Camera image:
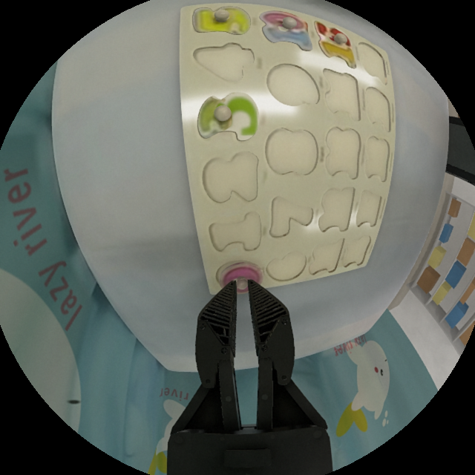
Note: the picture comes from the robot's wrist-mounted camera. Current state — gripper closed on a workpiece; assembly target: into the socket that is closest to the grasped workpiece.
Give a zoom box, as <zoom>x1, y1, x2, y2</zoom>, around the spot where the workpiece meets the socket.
<zoom>180, 230, 280, 330</zoom>
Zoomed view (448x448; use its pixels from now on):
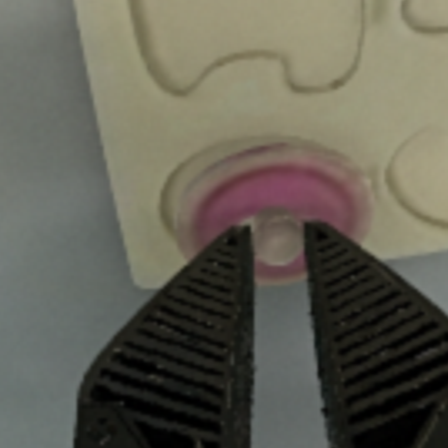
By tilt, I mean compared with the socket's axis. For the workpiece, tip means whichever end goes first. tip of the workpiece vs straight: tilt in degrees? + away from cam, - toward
+3°
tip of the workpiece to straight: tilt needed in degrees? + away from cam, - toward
-3°
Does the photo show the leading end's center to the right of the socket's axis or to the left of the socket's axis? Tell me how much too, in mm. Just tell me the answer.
3.3 mm right
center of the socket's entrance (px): (257, 203)
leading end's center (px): (275, 217)
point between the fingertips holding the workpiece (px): (277, 233)
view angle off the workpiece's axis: 41°
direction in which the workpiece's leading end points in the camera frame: [-0.14, -0.44, 0.89]
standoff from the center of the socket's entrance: 5.3 mm
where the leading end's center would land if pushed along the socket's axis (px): (271, 201)
